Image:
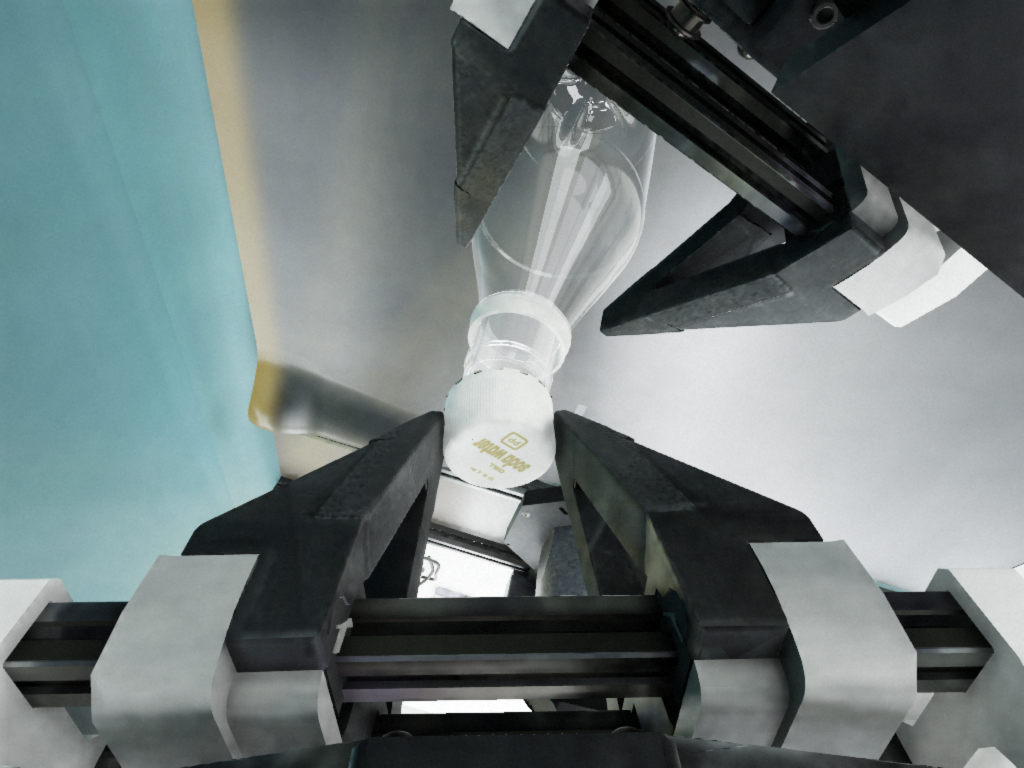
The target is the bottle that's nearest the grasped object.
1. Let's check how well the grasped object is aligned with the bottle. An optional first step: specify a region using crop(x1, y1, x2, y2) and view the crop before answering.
crop(430, 330, 580, 480)
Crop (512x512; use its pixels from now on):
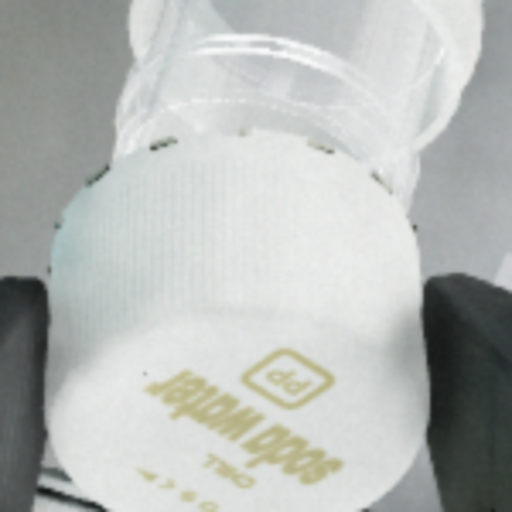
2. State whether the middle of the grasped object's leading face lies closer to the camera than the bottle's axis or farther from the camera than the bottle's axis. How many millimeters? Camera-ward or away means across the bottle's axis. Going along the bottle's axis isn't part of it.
1.7 mm farther
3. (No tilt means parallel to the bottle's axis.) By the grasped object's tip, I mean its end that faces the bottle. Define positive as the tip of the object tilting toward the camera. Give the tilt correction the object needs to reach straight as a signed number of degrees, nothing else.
8
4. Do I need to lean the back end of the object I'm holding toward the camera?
No.
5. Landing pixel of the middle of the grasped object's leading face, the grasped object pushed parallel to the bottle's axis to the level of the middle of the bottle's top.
[252, 203]
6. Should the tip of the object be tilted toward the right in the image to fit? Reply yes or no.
yes
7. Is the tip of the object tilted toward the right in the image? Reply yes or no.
no
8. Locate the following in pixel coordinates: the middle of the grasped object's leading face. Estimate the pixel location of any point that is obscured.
[235, 260]
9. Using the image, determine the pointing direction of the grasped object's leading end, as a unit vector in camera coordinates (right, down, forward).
[-0.03, -0.70, 0.71]
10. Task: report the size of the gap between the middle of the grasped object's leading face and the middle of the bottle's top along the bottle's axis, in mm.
6.3
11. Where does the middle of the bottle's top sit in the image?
[253, 190]
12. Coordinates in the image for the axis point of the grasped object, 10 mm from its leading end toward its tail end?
[236, 351]
